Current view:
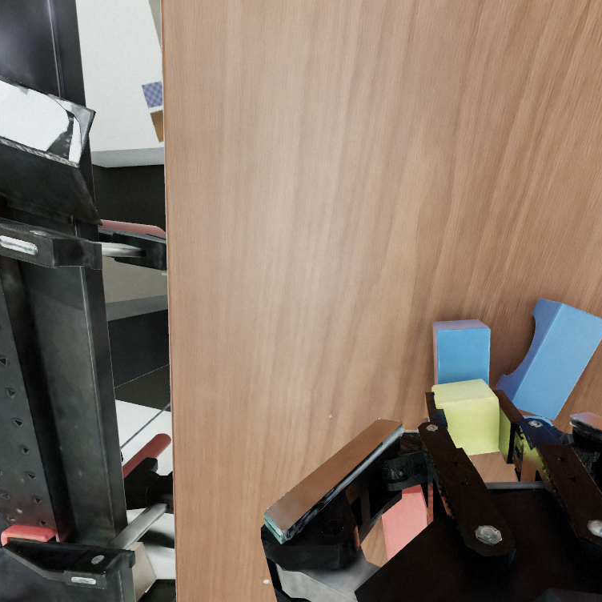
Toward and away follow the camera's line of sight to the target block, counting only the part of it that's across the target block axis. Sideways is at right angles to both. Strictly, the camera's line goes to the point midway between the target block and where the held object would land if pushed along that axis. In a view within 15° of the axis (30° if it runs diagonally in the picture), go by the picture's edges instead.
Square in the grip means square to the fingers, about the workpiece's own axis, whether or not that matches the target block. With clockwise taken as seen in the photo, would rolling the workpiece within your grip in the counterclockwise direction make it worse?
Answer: Yes
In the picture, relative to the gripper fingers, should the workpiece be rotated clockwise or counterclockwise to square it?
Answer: It should be rotated clockwise.
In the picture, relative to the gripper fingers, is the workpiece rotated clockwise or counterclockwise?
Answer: It's rotated counterclockwise.
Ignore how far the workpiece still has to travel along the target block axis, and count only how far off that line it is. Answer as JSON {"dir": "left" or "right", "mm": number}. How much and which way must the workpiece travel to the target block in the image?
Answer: {"dir": "right", "mm": 6.9}
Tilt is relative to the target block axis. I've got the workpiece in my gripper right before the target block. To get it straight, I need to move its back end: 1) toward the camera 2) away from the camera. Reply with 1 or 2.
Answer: 2
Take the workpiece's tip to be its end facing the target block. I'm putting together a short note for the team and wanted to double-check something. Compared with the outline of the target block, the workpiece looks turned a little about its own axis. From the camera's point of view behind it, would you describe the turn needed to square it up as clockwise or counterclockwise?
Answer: Clockwise
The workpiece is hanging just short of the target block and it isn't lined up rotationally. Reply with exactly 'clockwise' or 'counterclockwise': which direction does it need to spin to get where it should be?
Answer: clockwise
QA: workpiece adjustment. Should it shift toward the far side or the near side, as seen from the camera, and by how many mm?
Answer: Near side, 11.0 mm
